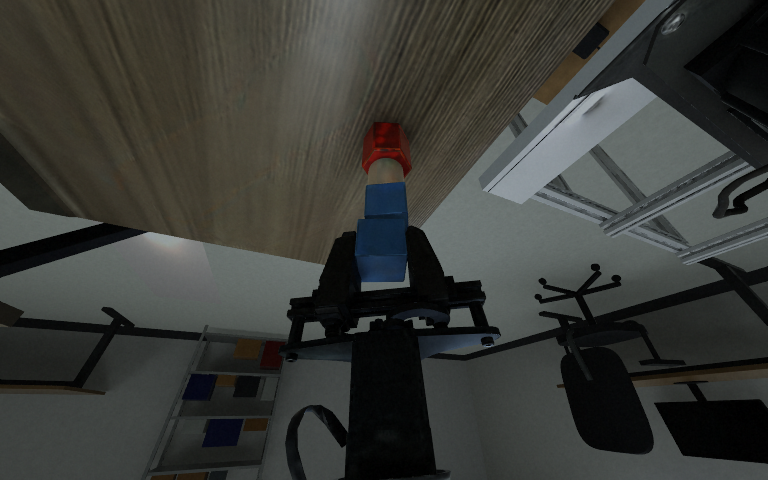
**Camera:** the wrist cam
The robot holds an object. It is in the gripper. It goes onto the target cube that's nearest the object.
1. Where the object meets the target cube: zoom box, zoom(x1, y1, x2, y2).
zoom(310, 190, 430, 310)
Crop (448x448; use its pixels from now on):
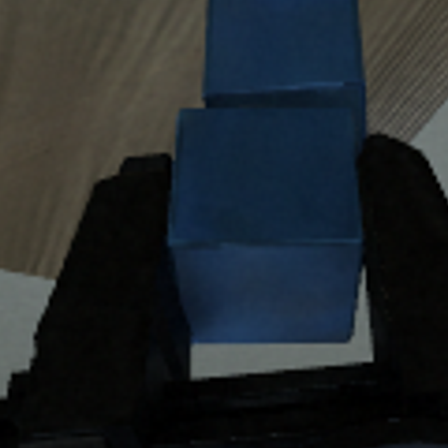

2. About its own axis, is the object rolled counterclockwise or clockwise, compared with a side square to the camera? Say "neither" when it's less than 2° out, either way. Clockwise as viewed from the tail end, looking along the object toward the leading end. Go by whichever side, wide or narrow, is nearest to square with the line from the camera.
neither

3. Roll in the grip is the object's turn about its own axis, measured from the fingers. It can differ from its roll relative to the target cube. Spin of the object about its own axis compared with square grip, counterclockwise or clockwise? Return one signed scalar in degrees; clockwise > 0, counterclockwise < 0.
6.8

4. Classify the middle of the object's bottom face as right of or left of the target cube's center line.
Left

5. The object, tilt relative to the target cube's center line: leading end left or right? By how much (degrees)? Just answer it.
Left, 0.2°

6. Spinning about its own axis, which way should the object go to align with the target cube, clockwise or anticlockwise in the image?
It should go anticlockwise.

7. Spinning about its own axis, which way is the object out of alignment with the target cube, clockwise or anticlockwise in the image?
It's out clockwise.
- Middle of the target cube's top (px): [290, 142]
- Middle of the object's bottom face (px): [265, 164]
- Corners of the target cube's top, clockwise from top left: [198, 95], [366, 82], [370, 184], [224, 194]
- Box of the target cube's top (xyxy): [198, 82, 370, 194]
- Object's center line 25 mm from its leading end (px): [266, 278]
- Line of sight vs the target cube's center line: 51.4°
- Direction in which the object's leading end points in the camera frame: [-0.01, -0.77, 0.64]
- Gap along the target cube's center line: 4 mm
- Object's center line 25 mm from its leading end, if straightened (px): [266, 284]
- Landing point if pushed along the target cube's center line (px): [265, 147]
